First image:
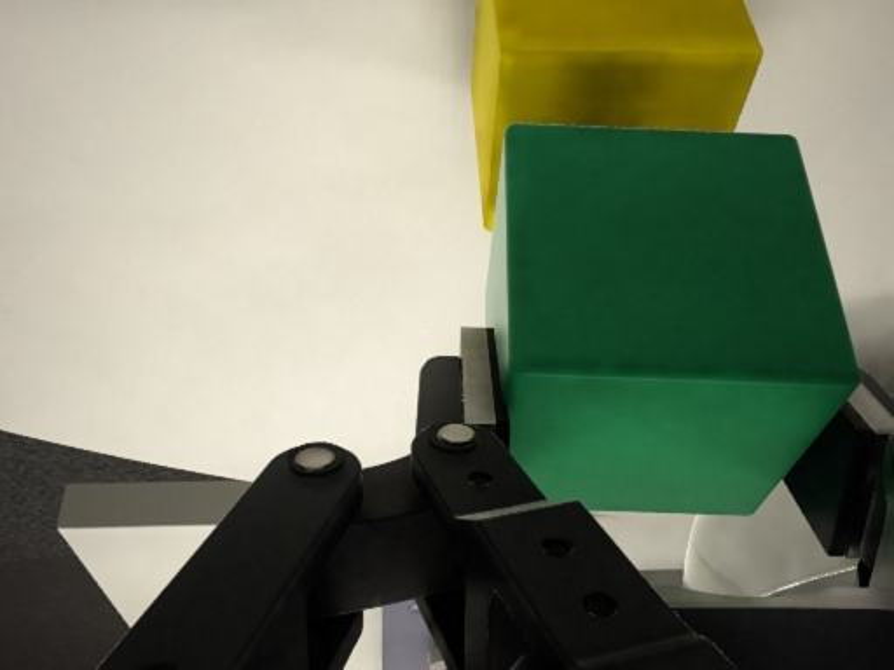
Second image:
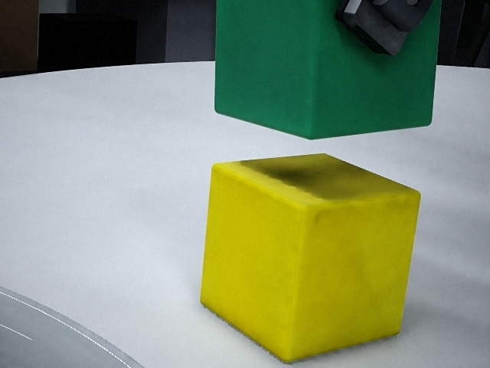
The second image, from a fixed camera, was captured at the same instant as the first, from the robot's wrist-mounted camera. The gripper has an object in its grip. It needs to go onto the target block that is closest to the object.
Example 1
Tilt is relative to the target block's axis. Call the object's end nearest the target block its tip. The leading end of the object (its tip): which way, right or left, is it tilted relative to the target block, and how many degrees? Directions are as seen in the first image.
Right, 4.2°
